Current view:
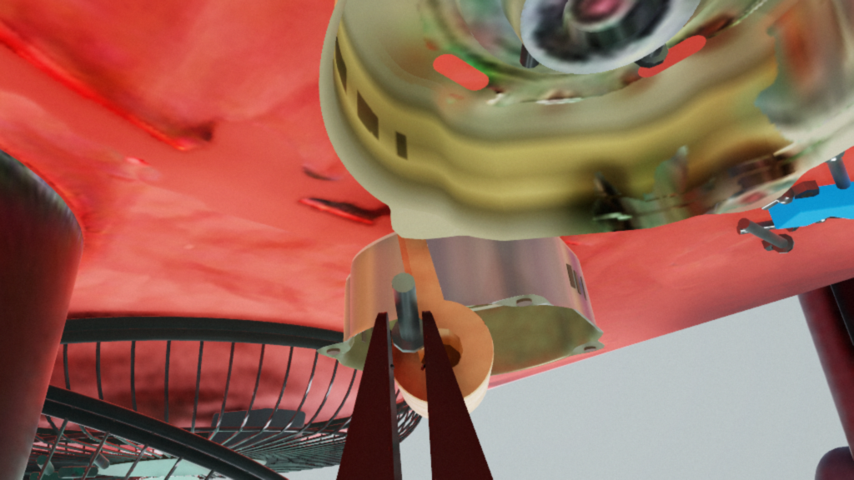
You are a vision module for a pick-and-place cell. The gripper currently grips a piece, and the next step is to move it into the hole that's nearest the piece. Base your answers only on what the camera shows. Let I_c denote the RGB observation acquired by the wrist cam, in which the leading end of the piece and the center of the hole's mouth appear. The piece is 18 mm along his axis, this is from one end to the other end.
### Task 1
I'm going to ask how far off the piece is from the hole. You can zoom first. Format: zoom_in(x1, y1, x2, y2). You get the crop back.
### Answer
zoom_in(340, 260, 510, 430)
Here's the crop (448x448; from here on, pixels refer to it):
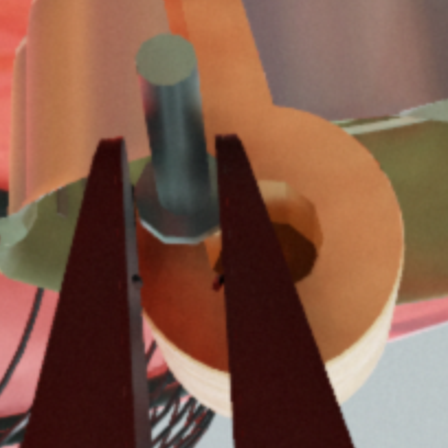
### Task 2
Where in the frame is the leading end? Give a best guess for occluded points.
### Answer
(186, 209)
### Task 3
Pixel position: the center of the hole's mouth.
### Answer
(263, 236)
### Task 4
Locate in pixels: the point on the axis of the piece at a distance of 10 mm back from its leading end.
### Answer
(175, 131)
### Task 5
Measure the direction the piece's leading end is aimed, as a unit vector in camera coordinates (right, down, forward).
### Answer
[0.04, 0.60, 0.80]
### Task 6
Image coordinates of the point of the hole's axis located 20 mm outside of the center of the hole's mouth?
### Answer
(251, 142)
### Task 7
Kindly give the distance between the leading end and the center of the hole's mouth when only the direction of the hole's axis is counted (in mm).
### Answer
9.3
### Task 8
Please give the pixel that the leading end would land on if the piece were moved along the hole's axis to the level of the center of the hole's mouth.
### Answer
(197, 247)
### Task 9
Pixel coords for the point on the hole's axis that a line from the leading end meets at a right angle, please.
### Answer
(258, 197)
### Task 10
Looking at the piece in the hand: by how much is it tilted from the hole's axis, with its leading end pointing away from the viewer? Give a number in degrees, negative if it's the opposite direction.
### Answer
-10.3
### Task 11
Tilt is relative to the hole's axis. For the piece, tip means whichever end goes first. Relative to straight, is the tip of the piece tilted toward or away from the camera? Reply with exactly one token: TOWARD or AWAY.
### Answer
TOWARD
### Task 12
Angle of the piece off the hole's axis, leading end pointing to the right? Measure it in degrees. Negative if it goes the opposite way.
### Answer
-2.7
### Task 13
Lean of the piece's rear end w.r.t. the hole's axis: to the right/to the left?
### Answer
right
